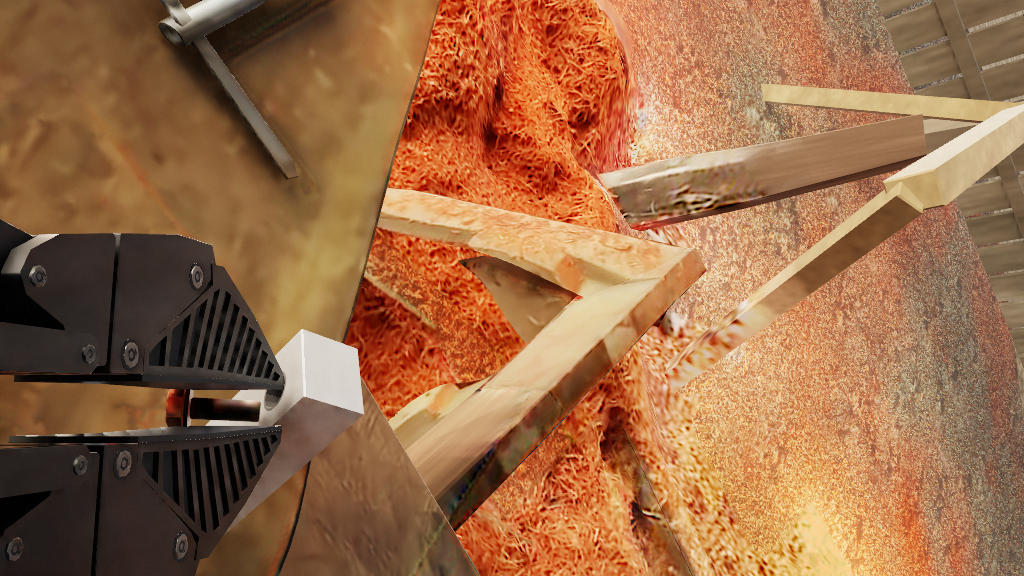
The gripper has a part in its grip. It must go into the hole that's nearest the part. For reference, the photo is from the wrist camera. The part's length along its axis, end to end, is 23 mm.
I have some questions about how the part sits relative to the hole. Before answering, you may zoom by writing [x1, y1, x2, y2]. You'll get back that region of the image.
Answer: [130, 340, 290, 500]
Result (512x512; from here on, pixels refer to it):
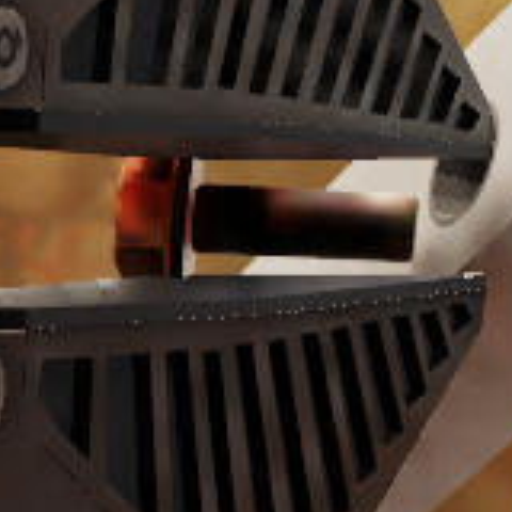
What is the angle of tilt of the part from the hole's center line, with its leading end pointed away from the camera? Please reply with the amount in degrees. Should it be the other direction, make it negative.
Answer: -25
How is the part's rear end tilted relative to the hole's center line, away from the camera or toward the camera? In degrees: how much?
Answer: away, 25°
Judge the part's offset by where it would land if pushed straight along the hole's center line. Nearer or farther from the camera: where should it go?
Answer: farther
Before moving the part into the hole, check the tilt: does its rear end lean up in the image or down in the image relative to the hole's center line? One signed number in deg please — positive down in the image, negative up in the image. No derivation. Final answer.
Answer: 15
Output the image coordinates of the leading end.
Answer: (416, 228)
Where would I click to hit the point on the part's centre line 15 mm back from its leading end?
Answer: (223, 223)
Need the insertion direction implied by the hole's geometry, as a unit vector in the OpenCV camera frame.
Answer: [0.70, 0.35, 0.62]
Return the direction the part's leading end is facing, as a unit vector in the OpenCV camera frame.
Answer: [0.95, 0.07, 0.29]
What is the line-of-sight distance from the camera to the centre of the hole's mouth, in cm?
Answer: 22.3 cm
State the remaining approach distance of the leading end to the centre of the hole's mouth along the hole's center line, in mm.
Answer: 2.6 mm
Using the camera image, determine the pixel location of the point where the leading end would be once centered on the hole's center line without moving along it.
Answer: (435, 155)
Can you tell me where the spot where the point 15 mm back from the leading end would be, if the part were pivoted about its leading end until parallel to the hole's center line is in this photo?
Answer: (246, 181)
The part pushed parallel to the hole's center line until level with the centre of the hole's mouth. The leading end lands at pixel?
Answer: (444, 236)
